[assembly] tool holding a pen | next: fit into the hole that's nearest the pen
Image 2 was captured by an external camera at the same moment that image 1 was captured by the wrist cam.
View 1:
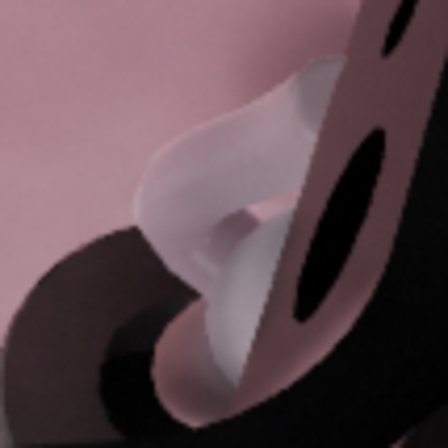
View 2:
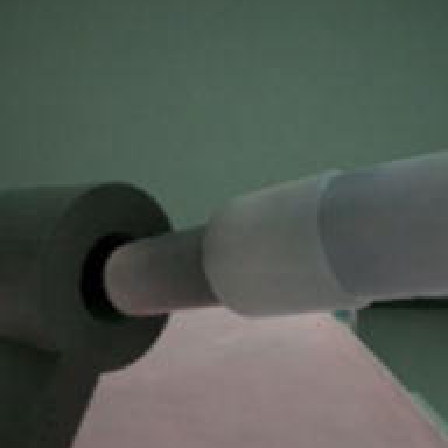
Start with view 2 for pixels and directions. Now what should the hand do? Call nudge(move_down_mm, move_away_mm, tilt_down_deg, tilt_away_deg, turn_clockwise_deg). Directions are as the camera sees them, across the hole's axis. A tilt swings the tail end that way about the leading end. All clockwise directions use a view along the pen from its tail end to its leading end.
nudge(-0.1, 1.0, 12, 4, 0)

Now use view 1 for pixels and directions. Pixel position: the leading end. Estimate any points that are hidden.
[213, 369]

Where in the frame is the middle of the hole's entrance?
[189, 380]

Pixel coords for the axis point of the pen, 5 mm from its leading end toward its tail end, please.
[230, 356]

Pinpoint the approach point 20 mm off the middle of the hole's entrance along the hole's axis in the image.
[272, 272]

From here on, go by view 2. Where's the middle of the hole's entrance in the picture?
[117, 278]

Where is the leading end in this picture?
[127, 281]

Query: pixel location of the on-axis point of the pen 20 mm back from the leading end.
[234, 262]

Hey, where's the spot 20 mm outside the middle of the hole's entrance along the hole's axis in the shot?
[222, 295]

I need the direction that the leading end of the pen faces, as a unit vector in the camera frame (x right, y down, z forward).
[-0.74, 0.08, 0.67]

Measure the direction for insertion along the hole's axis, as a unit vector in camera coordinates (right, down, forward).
[-0.77, -0.15, 0.62]

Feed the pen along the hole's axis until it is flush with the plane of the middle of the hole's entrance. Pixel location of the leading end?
[112, 278]

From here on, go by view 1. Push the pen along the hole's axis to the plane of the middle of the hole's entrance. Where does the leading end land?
[200, 386]
